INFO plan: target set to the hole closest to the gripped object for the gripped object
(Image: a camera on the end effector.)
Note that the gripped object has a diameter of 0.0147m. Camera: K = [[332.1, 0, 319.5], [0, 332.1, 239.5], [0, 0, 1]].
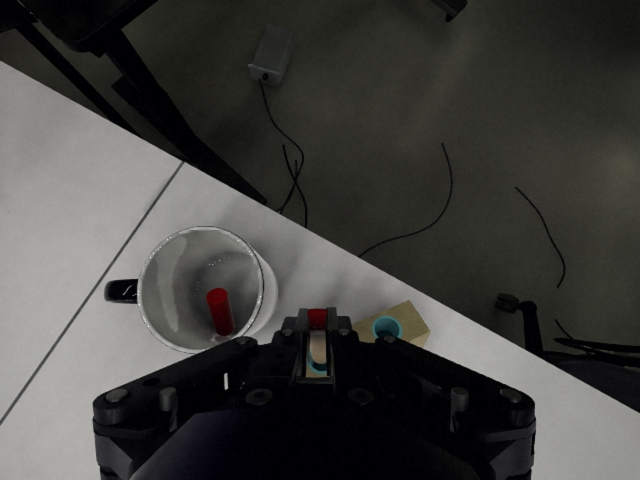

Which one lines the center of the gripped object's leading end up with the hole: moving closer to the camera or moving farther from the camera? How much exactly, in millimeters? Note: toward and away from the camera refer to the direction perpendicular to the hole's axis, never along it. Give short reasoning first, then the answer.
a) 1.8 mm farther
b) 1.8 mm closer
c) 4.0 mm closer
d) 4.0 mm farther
Leading end at (321, 353), hole at (322, 358)
Gap along the axis ≈ 5.6 mm
Pushed straight in, it lands at (321, 355)
Its miss has a component of 2.4 px farther from the camera
Scale that way ≈ 1.35 px/mm
Offset = 2.4 / 1.35 = 1.8 mm
Final answer: b
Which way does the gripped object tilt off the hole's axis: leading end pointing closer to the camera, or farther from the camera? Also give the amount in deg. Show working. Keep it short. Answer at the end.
Leading end at (321, 353)
50 mm back along its center line: (319, 335)
If it were straight, that would be at (316, 322)
The difference has a component of 12.4 px closer to the camera
At about 1.56 px/mm, that's 12.4 / 1.56 = 7.9 mm
Its back end leans asin(7.9 / 50) = 9° that way, so its leading end points farther from the camera
Final answer: Farther, 9°
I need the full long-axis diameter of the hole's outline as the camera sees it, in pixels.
26 px
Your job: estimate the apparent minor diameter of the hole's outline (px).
25 px
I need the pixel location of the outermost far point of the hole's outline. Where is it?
(320, 345)
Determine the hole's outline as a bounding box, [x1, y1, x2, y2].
[309, 345, 335, 371]
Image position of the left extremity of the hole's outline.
(309, 360)
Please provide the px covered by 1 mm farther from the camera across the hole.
1.4
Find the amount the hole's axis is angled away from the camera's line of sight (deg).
20°
